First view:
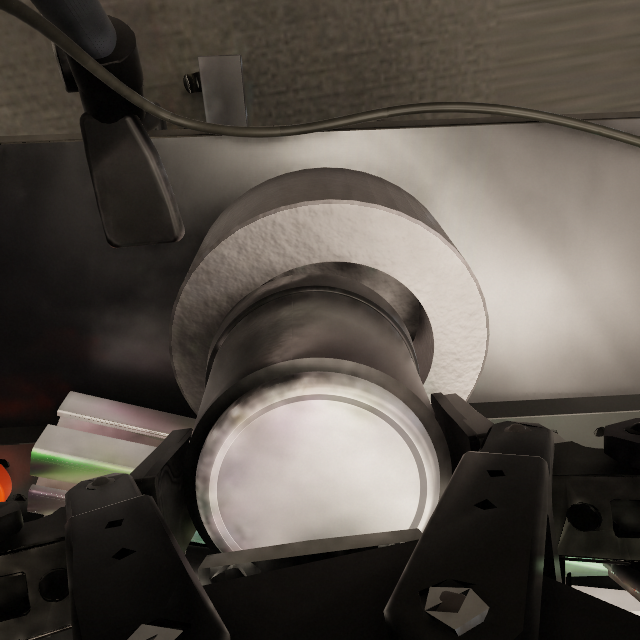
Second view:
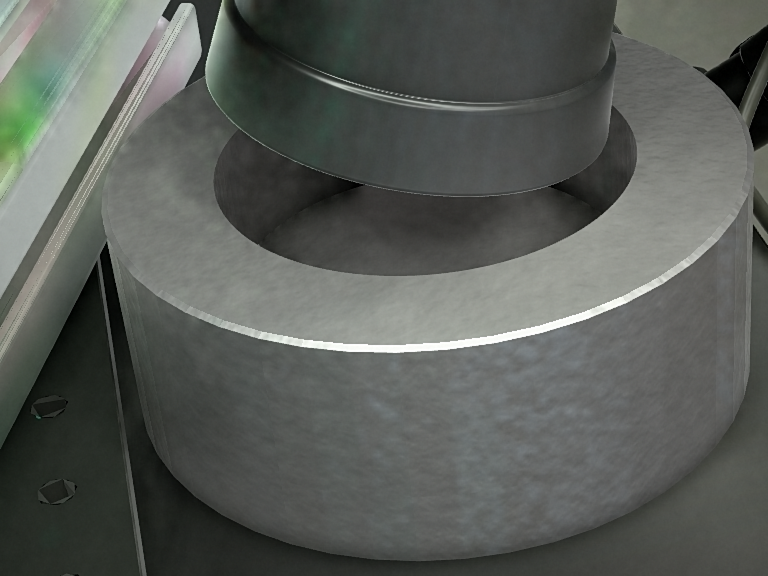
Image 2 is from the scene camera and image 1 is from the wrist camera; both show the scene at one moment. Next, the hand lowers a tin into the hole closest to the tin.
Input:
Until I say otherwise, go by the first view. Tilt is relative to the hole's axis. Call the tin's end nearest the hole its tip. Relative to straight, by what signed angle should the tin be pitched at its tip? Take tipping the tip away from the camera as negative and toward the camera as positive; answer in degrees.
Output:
+14°
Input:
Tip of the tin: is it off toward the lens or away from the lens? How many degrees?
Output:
Away from the lens, 14°
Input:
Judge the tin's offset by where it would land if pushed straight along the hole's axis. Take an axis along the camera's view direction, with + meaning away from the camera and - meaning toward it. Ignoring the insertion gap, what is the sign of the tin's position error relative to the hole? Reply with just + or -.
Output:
+
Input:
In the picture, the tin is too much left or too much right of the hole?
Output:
Too much left
